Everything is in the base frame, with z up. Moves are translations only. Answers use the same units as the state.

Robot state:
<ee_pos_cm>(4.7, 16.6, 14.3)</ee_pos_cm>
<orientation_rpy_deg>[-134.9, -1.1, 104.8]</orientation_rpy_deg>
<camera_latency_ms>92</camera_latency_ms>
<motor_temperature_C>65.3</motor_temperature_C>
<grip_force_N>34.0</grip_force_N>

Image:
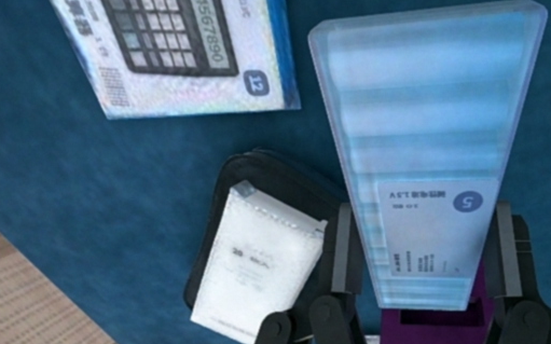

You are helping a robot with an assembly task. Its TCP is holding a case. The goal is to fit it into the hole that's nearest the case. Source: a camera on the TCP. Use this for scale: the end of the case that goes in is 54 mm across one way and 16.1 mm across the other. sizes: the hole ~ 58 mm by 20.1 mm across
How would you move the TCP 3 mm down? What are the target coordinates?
(4.7, 16.6, 14.0)

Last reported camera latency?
92 ms
